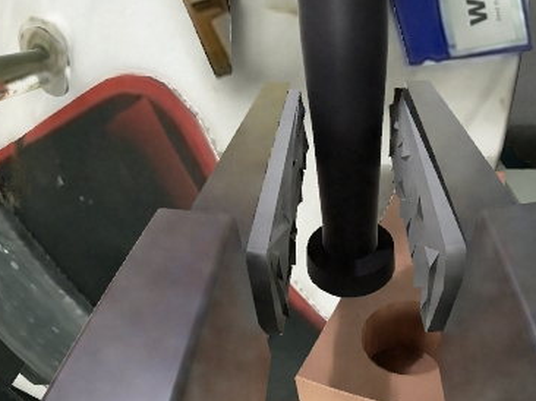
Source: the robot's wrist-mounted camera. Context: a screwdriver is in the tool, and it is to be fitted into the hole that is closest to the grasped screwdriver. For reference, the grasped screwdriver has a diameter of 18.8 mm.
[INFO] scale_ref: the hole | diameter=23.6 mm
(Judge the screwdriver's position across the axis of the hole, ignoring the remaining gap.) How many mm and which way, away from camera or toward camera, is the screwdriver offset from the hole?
2.2 mm away from the camera.

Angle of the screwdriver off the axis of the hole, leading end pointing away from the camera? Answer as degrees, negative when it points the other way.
1

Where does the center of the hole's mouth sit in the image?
(409, 335)

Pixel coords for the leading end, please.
(351, 271)

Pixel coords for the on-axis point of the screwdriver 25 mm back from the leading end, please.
(348, 179)

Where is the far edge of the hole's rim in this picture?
(410, 300)

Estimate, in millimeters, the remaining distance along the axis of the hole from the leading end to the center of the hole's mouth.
21.0 mm

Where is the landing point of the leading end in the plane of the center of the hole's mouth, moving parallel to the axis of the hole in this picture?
(350, 325)

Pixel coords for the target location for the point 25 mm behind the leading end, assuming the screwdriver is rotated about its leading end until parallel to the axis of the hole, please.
(351, 178)

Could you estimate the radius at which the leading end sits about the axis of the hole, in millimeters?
14.9 mm
